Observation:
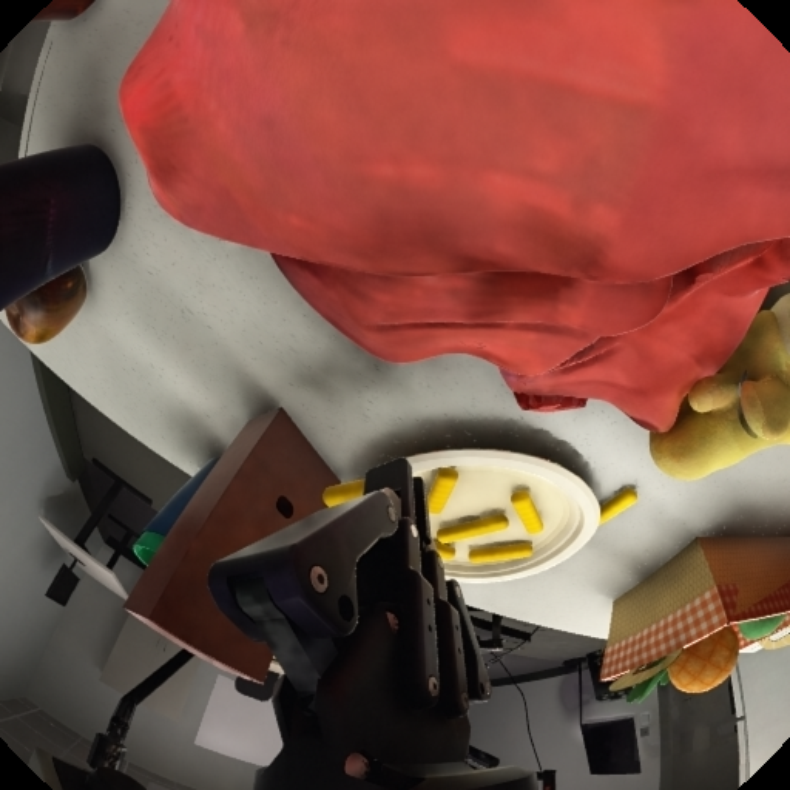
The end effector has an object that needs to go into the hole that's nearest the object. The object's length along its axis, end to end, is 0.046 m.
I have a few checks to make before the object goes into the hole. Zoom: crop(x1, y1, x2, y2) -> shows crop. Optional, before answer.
crop(260, 440, 420, 600)
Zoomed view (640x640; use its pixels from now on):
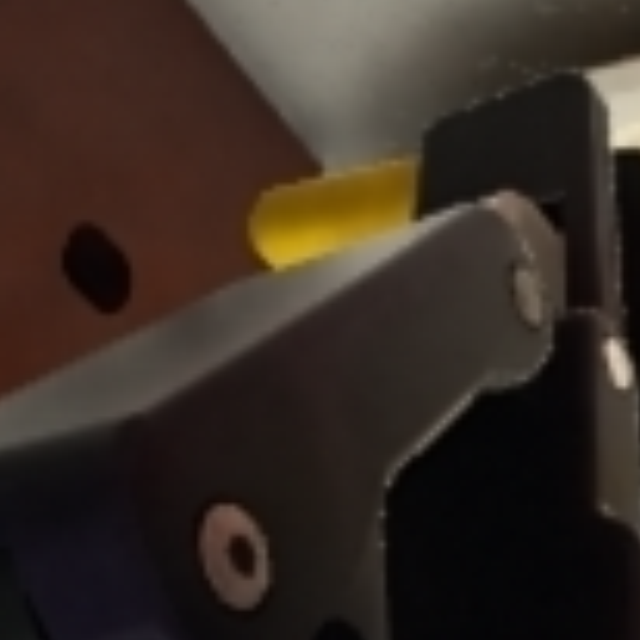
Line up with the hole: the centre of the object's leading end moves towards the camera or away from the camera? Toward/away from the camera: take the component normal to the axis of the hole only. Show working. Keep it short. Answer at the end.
Leading end at (268, 238), hole at (98, 269)
Gap along the axis ≈ 27.1 mm
Pushed straight in, it lands at (120, 263)
Its miss has a component of 22.9 px away from the camera
Scale that way ≈ 5.05 px/mm
Offset = 22.9 / 5.05 = 4.5 mm
Final answer: towards
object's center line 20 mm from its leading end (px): (398, 211)
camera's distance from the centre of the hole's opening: 20.4 cm
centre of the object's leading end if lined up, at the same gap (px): (247, 244)
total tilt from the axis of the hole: 2 degrees
